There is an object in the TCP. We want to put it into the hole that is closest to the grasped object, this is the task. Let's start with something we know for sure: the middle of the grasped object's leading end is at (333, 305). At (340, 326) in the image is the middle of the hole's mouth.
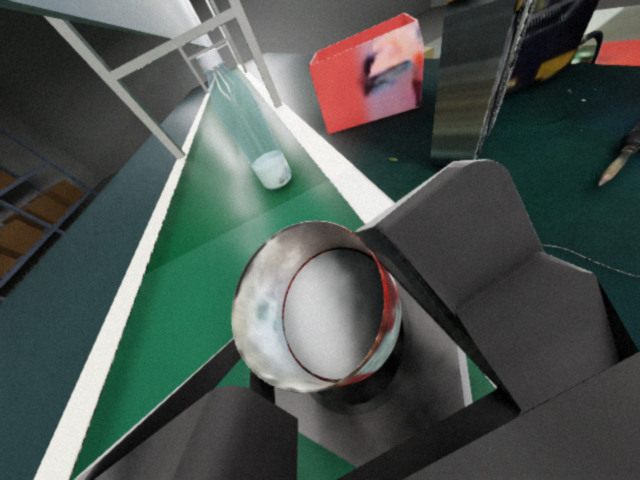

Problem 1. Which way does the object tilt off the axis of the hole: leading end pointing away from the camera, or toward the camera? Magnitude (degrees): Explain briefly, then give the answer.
If it were straight, the object would be seen about 37° from end-on
It's seen about 30° from end-on
Its tail end leans 37 - 30 = 7° toward the camera, so its leading end points away from the camera
Answer: 7° away
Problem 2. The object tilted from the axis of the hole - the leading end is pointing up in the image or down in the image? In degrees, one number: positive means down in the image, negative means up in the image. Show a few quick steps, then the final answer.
Leading end at (333, 305)
30 mm back along its center line: (307, 295)
If it were straight, that would be at (302, 292)
The difference has a component of 1.1 px down in the image
At about 1.9 px/mm, that's 1.1 / 1.9 = 0.6 mm
Its tail end leans asin(0.6 / 30) = 1° that way, so its leading end points up in the image
Answer: -1
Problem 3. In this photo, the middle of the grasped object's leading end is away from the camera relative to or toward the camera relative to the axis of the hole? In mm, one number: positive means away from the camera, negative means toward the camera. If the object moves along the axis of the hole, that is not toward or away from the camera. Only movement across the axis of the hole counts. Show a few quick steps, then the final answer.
Leading end at (333, 305), hole at (340, 326)
Gap along the axis ≈ 16.2 mm
Pushed straight in, it lands at (346, 310)
Its miss has a component of 1.3 px toward the camera
Scale that way ≈ 1.22 px/mm
Offset = 1.3 / 1.22 = 1.1 mm
Answer: -1.1
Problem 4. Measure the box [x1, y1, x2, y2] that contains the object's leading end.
[283, 247, 401, 384]
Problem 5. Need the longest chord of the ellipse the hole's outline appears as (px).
136
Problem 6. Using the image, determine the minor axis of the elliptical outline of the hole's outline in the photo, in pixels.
108
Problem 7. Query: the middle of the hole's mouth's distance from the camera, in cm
15.0 cm
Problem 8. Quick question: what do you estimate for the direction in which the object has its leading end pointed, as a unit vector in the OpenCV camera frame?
[0.52, 0.43, 0.74]
